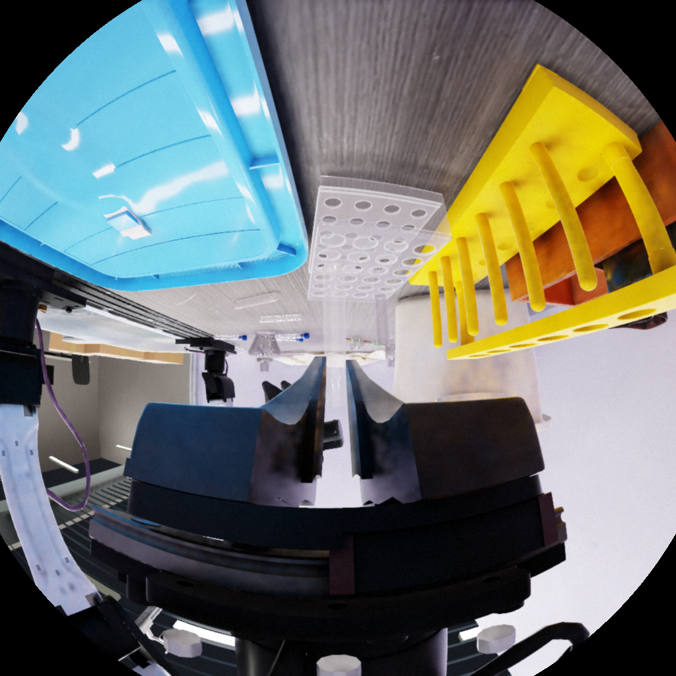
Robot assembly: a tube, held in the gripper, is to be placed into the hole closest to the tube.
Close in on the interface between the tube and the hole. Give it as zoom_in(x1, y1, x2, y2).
zoom_in(250, 200, 400, 350)
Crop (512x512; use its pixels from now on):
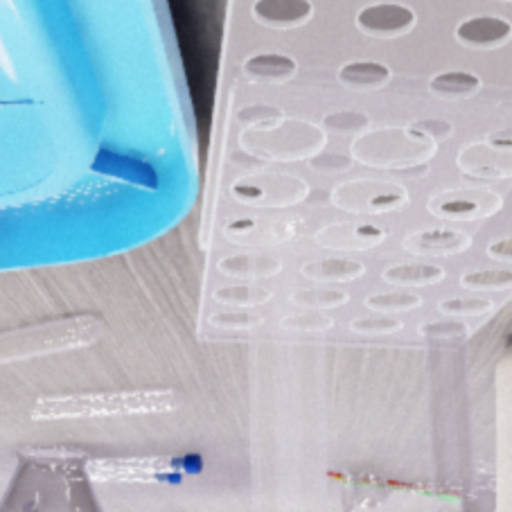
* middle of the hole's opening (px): (282, 141)
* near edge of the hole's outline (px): (282, 119)
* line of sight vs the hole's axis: 60.3°
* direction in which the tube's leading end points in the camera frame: [-0.02, -0.99, -0.10]
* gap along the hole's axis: 14 mm
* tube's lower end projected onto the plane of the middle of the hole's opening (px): (284, 135)
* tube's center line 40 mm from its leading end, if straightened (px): (285, 463)
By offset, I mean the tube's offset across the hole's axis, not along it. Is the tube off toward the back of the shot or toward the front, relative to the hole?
Toward the front
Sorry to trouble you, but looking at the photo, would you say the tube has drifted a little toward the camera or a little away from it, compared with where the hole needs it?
toward
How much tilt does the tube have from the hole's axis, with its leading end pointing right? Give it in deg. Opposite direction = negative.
-0.8
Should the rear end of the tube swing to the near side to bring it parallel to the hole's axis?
yes
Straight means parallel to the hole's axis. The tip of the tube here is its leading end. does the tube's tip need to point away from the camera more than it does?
yes
